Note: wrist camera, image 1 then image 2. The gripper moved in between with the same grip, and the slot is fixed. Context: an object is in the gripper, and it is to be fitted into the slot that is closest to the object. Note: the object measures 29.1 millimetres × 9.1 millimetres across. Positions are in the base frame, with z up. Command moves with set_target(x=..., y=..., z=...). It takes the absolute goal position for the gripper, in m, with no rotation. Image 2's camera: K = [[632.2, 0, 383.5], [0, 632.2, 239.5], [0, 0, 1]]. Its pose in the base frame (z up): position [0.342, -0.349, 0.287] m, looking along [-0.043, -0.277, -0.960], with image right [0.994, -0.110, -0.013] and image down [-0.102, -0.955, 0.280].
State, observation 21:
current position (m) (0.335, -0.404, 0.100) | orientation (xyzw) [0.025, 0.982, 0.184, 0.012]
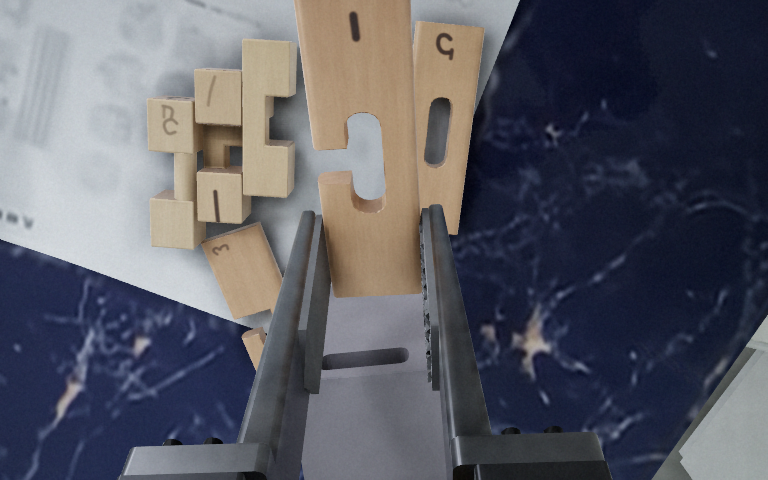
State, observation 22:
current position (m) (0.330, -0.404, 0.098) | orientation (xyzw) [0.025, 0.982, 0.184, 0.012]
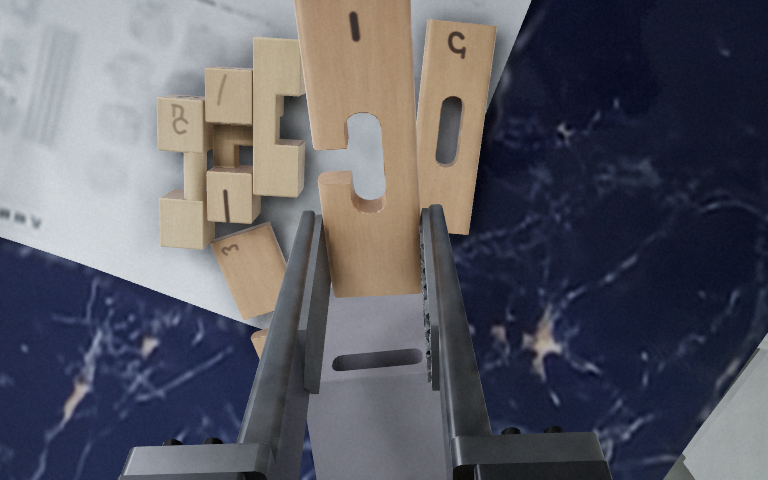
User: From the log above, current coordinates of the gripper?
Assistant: (0.330, -0.404, 0.098)
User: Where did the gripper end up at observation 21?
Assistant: (0.335, -0.404, 0.100)
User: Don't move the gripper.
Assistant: set_target(x=0.330, y=-0.404, z=0.098)
